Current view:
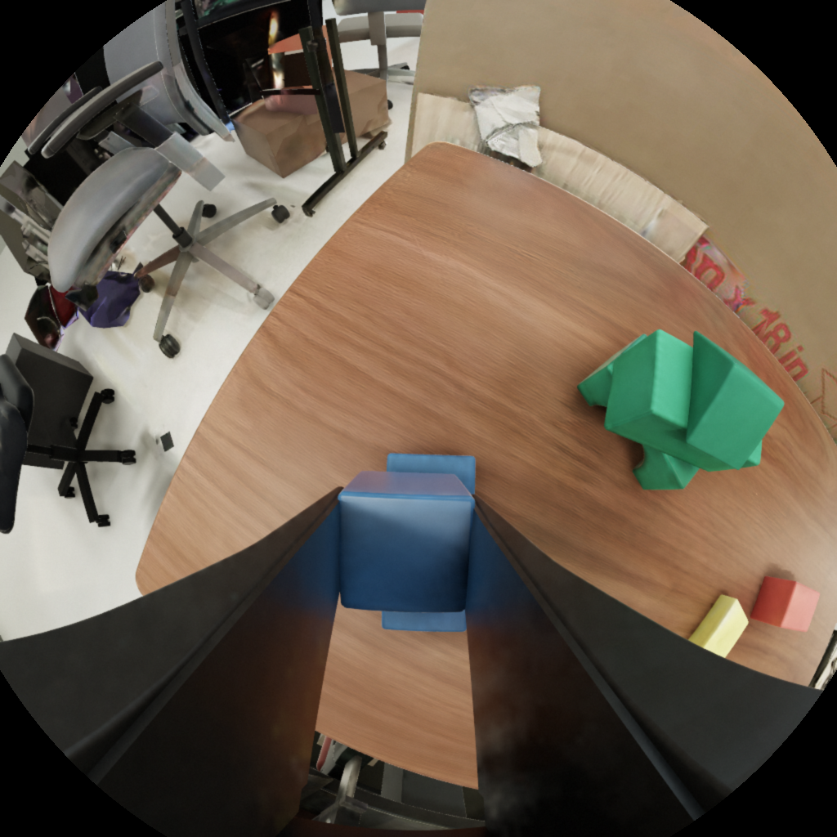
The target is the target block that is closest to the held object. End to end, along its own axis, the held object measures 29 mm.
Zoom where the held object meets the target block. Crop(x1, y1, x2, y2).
crop(230, 270, 620, 660)
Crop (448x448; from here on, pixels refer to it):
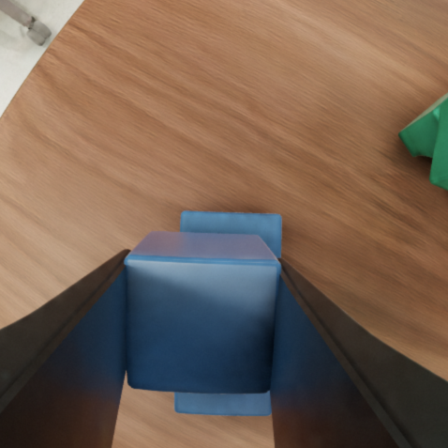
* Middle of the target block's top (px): (227, 319)
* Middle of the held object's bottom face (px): (202, 286)
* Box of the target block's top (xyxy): [173, 209, 283, 417]
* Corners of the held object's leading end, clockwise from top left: (147, 229), (261, 233), (254, 336), (147, 333)
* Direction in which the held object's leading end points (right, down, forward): [-0.02, 0.00, 1.00]
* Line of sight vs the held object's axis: 17.4°
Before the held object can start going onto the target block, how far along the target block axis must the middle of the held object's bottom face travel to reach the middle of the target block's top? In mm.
Unclear when looking along the axis: roughly 1 to 12 mm. A look from the side would settle it.
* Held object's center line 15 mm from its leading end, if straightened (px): (199, 293)
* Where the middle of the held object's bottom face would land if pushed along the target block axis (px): (203, 283)
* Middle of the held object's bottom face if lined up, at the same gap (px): (228, 324)
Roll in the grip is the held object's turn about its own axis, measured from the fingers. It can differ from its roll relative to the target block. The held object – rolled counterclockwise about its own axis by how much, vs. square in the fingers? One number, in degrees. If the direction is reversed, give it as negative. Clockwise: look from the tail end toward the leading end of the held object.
1.3
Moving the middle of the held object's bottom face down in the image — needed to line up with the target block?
Yes
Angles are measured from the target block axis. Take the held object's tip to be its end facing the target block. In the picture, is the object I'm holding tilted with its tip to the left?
Yes
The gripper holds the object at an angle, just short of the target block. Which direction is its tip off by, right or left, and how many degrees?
Left, 1.5 degrees
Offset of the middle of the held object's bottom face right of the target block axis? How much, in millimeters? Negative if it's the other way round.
-6.6
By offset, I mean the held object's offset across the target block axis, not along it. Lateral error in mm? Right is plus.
-6.6 mm
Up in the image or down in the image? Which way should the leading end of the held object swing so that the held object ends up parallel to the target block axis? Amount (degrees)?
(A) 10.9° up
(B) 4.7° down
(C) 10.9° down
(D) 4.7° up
C
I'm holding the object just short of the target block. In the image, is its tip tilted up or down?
Up
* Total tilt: 11.0°
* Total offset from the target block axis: 12.1 mm
